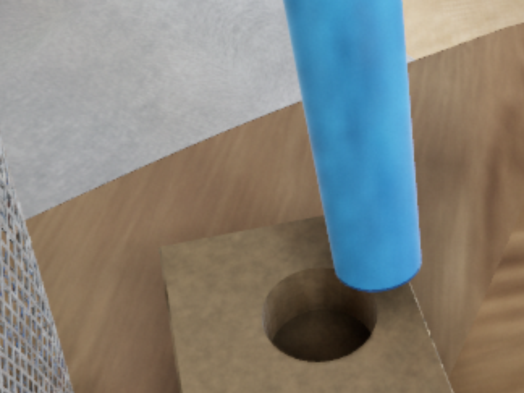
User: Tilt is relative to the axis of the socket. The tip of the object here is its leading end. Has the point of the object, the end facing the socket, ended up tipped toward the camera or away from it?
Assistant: Toward the camera

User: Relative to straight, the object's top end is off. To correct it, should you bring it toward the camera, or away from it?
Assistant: toward

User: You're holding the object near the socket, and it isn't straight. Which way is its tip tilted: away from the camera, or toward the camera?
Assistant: toward

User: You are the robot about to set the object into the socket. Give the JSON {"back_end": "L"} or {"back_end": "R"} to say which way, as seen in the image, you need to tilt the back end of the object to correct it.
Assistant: {"back_end": "R"}

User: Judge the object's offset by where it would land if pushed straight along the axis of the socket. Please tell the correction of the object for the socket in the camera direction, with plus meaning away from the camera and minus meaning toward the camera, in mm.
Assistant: -6 mm

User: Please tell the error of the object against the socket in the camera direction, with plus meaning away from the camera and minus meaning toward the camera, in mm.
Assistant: +6 mm

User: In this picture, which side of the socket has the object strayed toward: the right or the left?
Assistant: It has strayed toward the right.
